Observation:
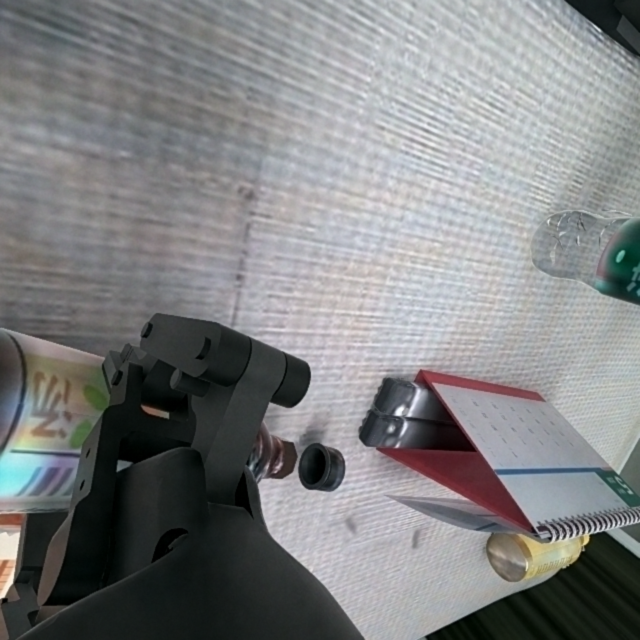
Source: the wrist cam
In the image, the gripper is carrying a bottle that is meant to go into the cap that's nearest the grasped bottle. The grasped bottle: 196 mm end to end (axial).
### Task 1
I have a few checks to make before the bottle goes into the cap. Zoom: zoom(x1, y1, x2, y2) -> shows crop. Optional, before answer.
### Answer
zoom(220, 400, 350, 530)
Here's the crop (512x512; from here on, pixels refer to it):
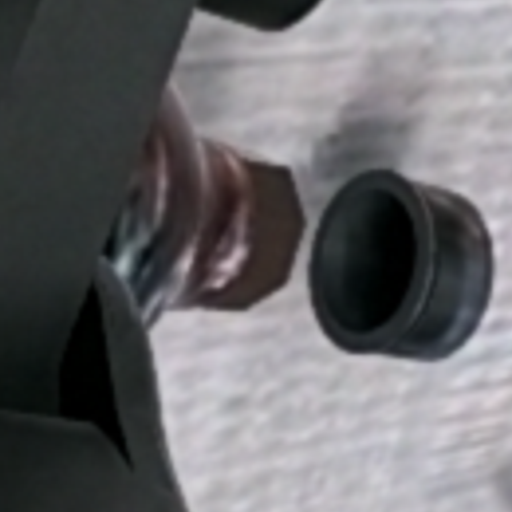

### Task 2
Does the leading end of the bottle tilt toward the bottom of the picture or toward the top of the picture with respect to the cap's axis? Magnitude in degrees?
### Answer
up, 3 degrees

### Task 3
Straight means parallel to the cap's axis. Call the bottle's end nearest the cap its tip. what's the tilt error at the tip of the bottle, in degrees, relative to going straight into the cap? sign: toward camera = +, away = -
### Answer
-9°
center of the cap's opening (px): [367, 259]
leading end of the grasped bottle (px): [247, 229]
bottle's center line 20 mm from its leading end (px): [160, 217]
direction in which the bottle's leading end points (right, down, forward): [0.60, 0.35, 0.72]
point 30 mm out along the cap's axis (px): [236, 230]

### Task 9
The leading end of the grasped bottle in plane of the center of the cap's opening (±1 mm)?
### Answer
no
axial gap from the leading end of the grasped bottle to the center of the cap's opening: 29.2 mm
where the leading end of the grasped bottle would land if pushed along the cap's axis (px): [374, 257]
